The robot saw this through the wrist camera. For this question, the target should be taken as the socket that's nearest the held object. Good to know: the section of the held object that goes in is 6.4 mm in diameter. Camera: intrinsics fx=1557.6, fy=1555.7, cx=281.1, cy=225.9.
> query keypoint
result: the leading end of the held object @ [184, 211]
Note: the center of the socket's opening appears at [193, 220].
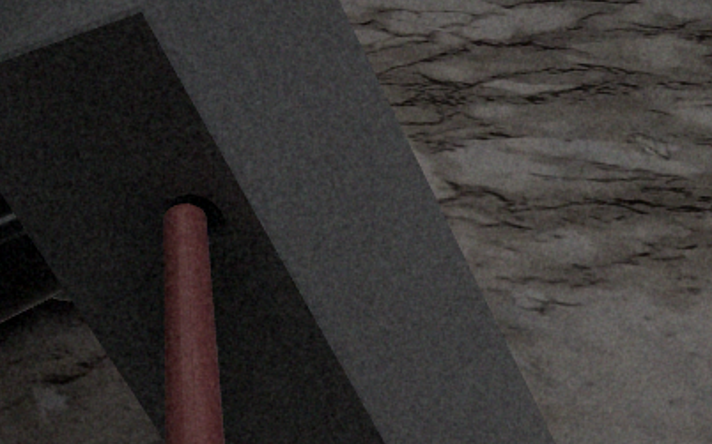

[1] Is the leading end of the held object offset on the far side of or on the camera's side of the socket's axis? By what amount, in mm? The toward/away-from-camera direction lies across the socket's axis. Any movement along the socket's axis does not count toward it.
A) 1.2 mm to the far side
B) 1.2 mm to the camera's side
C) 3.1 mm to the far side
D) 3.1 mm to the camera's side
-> D
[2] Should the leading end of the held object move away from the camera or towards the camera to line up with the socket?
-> away
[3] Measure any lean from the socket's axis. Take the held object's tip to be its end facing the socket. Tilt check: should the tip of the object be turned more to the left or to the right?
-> right
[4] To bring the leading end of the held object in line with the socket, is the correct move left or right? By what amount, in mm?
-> 1.3 mm right
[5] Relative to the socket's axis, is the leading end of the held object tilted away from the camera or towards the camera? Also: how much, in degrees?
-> 16.4° towards
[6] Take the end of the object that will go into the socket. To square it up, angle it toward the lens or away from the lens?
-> Away from the lens
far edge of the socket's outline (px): [185, 244]
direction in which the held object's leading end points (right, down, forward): [-0.07, -0.85, 0.53]
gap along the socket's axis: 3.0 mm
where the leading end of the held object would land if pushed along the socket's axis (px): [190, 196]
